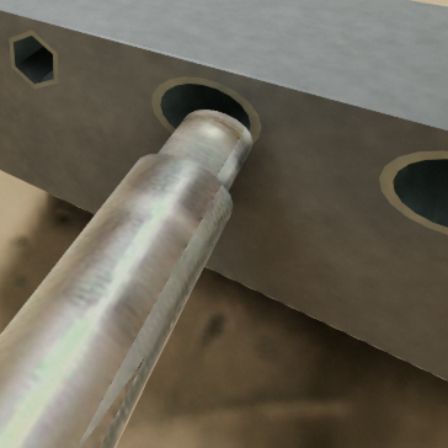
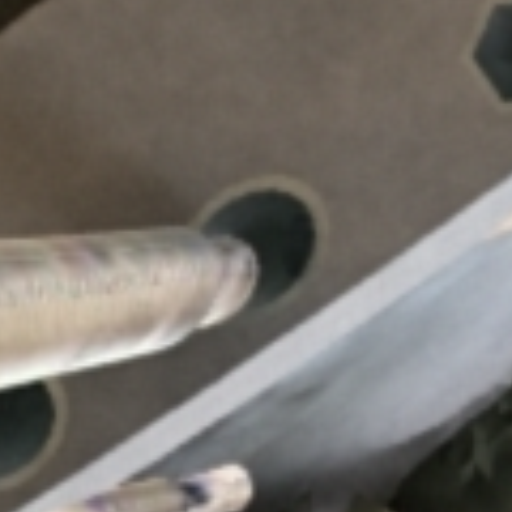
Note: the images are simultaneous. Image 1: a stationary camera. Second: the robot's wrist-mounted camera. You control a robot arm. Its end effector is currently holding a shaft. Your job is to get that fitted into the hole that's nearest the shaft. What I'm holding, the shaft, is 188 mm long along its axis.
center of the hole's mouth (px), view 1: [203, 114]
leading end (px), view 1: [217, 132]
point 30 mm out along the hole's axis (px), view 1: [128, 213]
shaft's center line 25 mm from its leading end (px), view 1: [157, 223]
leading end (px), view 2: [210, 281]
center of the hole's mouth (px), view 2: [250, 251]
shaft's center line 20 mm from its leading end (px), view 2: [142, 293]
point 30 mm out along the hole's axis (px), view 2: [155, 267]
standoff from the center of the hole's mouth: 5.0 mm
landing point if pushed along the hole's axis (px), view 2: [225, 278]
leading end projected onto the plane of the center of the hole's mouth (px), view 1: [227, 118]
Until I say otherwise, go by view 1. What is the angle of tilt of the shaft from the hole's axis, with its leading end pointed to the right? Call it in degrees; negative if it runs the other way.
-1
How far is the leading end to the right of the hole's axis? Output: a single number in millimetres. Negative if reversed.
3.8
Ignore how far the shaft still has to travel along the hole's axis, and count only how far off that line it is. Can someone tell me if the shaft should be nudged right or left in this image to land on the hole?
It should be nudged left.
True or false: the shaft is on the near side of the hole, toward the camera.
True
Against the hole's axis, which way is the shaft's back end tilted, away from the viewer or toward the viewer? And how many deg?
0°
